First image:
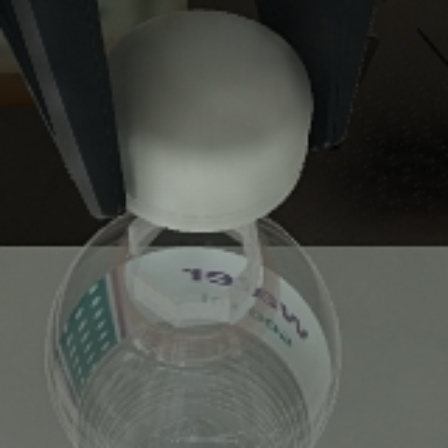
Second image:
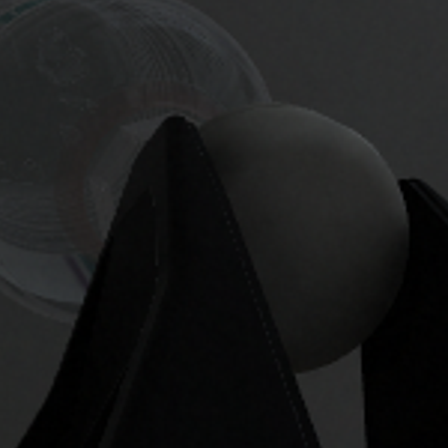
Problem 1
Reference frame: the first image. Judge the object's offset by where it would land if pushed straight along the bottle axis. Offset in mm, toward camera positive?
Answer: 3.4 mm

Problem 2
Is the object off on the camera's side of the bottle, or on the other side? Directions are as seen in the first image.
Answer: the camera's side
